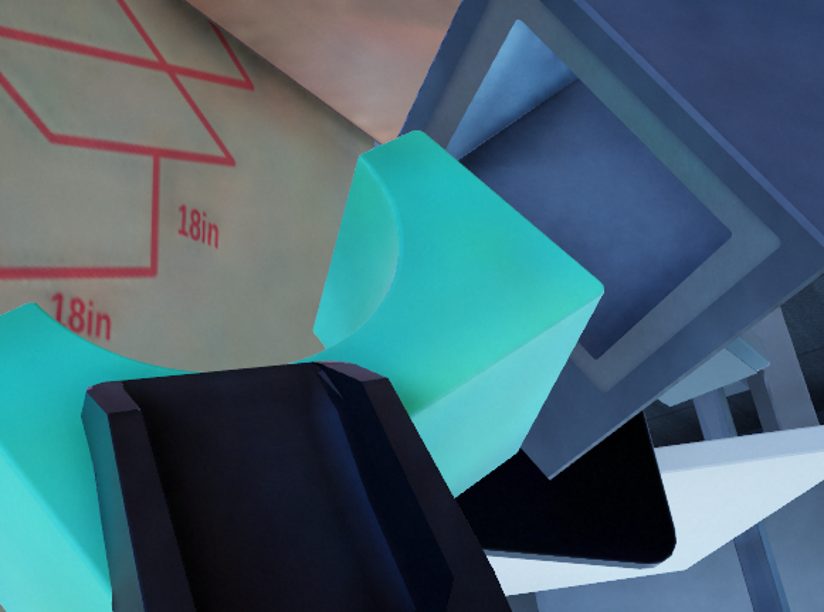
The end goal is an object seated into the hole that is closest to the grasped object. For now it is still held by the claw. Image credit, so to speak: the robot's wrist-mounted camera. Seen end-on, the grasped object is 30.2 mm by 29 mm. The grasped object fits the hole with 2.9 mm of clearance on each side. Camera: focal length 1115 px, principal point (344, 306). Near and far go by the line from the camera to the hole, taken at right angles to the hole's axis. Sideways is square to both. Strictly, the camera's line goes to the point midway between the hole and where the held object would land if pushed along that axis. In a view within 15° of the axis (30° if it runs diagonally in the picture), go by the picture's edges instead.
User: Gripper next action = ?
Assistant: Swing the object's tail end 5.7° down in the image and 7.6° away from the camera, pivoting on its leading end. Twist it 12.9° clockwise, as seen from its tail end. Shift the object 2.3 mm up in the image. Then slide it straight in.

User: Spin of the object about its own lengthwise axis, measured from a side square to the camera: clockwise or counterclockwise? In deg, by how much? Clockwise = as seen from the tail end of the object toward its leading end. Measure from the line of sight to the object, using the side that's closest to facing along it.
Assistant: Counterclockwise, 25.6°

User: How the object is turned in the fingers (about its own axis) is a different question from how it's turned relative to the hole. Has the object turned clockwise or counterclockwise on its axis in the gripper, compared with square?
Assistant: Counterclockwise
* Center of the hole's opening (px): (560, 204)
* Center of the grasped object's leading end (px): (472, 294)
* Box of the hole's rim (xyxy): [427, 17, 734, 360]
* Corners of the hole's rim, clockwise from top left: (517, 17), (734, 234), (595, 360), (427, 181)
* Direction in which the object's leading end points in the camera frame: [0.73, -0.40, 0.55]
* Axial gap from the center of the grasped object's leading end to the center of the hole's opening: 19.0 mm
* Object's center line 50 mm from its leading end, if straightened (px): (129, 559)
